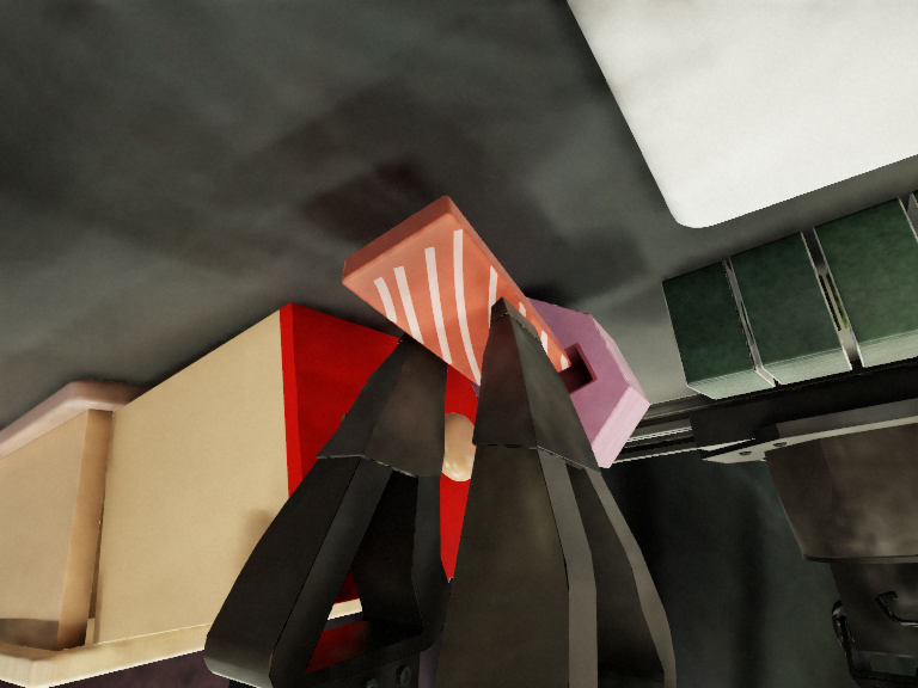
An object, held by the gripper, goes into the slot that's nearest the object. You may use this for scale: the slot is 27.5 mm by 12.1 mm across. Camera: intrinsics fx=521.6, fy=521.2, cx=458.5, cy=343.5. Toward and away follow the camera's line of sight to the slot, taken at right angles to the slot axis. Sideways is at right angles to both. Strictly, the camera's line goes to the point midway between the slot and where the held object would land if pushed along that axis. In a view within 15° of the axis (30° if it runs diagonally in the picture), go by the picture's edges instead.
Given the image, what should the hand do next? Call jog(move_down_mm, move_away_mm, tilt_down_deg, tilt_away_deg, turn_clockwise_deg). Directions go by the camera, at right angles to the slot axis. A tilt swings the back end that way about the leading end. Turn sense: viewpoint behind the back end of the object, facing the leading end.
jog(1.3, -5.1, 7, -1, 0)
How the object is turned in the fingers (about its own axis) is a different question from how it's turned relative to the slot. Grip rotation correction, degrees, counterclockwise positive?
-25.6°
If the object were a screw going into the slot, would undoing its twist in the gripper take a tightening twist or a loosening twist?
It would take a tightening twist of 25.6 degrees.
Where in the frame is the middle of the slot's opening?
(544, 384)
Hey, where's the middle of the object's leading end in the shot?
(530, 372)
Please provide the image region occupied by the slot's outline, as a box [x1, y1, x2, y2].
[498, 345, 593, 423]
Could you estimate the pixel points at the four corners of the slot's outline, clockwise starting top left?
(498, 388), (575, 345), (593, 380), (513, 423)
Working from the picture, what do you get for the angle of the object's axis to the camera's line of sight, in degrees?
26.5
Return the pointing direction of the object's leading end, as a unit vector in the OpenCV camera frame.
[0.44, 0.36, 0.82]
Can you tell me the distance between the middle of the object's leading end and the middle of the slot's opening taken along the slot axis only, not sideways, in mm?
1.3
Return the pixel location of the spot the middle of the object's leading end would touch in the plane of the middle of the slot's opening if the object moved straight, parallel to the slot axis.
(532, 373)
